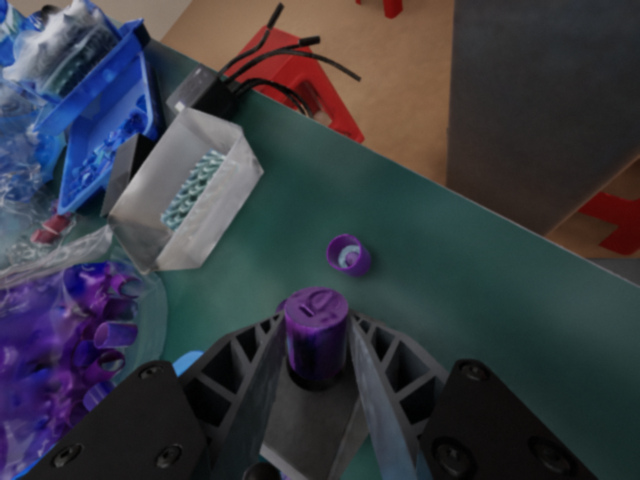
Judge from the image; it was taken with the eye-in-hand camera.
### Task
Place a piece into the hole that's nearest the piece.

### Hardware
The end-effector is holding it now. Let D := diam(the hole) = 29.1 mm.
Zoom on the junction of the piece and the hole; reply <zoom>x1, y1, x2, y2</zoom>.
<zoom>240, 290, 400, 450</zoom>
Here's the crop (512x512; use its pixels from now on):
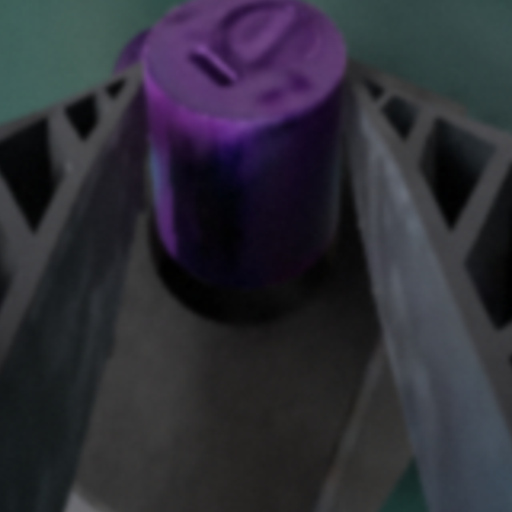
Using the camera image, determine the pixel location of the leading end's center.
[247, 206]
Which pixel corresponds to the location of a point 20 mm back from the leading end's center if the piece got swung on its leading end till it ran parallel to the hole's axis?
[245, 125]
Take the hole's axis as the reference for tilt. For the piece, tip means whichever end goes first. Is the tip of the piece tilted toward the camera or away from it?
toward
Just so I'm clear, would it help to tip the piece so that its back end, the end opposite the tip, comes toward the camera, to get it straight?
Yes
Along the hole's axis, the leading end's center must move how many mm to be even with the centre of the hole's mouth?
4 mm
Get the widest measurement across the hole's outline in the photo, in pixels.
191
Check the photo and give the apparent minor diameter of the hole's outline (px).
185
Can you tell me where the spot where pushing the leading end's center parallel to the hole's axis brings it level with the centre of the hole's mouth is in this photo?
[247, 220]
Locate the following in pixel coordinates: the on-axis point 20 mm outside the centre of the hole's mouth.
[241, 145]
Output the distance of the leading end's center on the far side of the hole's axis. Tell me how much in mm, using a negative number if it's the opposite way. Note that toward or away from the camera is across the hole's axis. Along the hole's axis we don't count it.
0
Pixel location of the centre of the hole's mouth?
[243, 222]
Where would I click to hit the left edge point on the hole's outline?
[147, 225]
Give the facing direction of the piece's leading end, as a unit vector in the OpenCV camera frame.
[0.01, 0.91, 0.41]
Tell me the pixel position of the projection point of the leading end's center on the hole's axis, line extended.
[242, 208]
